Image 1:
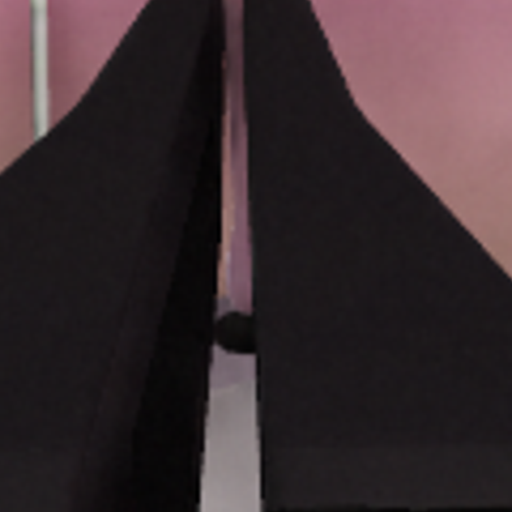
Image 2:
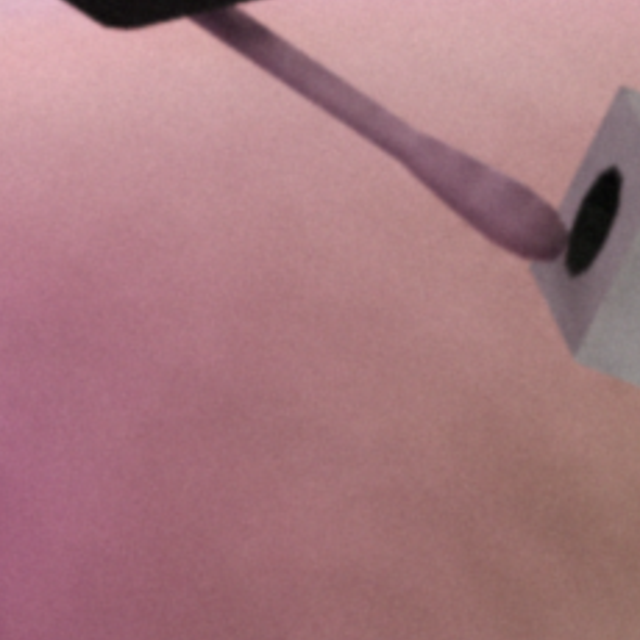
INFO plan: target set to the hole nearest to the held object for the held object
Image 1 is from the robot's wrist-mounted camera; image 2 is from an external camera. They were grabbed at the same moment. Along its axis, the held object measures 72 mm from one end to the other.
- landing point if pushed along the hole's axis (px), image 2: (570, 253)
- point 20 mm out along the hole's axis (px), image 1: (243, 162)
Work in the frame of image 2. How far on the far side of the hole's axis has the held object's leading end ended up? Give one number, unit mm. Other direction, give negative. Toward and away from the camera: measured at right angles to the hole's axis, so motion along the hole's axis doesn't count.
2.0
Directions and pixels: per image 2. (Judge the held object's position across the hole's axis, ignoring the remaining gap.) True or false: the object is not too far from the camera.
False
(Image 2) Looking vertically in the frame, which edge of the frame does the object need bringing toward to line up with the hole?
The top edge
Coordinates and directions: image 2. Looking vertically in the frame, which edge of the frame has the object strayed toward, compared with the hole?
The bottom edge
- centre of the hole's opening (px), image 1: (247, 331)
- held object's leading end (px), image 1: (248, 307)
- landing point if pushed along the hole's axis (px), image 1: (248, 312)
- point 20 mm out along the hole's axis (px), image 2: (304, 107)
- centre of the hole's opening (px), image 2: (593, 221)
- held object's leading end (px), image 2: (562, 250)
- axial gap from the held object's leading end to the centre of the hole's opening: 0.6 mm
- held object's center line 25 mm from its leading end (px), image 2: (257, 41)
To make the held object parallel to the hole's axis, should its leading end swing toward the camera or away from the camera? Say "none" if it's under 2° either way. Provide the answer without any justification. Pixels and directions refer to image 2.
toward
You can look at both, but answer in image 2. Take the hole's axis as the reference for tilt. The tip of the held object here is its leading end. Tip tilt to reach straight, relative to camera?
10° toward the camera.
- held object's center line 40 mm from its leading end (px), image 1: (236, 22)
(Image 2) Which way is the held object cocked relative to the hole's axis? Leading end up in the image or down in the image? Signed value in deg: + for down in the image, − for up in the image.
12
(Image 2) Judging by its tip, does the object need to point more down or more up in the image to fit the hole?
up
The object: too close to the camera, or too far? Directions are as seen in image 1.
Too far
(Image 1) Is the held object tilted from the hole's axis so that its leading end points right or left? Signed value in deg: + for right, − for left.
1
